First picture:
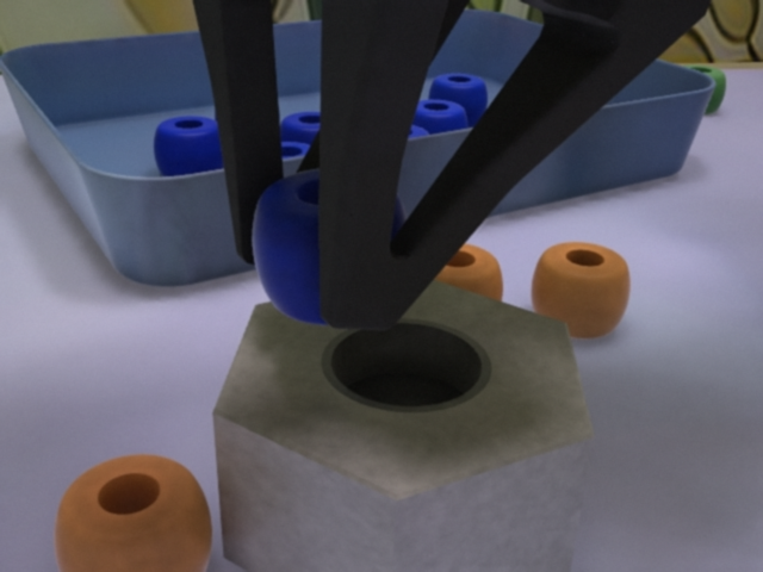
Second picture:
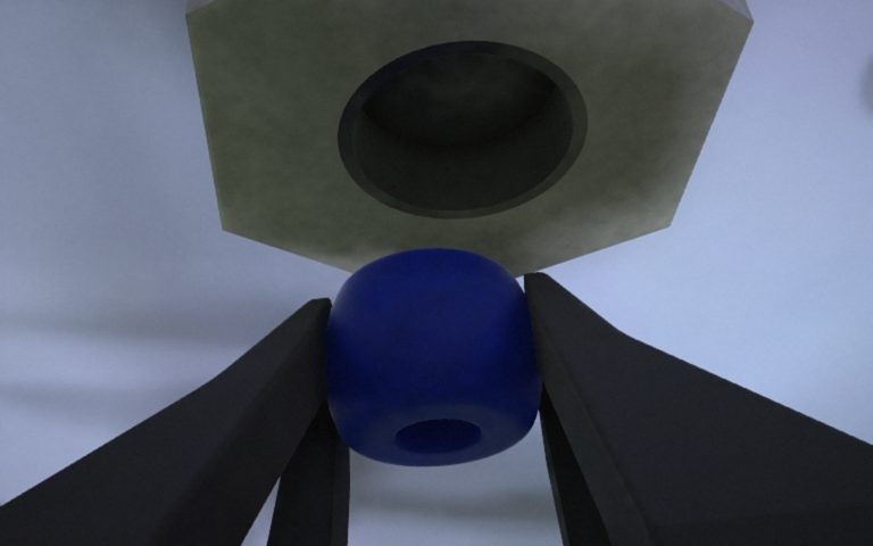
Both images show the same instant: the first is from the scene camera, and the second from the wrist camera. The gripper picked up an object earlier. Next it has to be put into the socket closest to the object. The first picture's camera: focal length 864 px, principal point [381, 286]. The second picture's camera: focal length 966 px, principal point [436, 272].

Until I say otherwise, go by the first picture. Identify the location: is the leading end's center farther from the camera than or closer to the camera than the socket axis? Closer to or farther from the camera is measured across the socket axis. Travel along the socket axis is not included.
closer

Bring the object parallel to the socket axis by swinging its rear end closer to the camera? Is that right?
no

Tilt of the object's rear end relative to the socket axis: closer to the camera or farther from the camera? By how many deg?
closer, 3 deg
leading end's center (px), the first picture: [335, 293]
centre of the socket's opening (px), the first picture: [406, 361]
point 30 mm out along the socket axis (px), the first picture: [413, 223]
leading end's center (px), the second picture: [427, 291]
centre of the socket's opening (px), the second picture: [463, 139]
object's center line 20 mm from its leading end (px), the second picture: [437, 428]
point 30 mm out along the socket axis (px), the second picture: [484, 324]
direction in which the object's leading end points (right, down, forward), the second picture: [-0.07, -0.85, 0.52]
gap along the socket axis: 15.7 mm
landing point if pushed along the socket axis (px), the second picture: [421, 203]
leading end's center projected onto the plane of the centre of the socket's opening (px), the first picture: [335, 363]

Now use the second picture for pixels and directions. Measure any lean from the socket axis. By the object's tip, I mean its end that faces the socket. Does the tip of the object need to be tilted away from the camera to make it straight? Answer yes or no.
yes
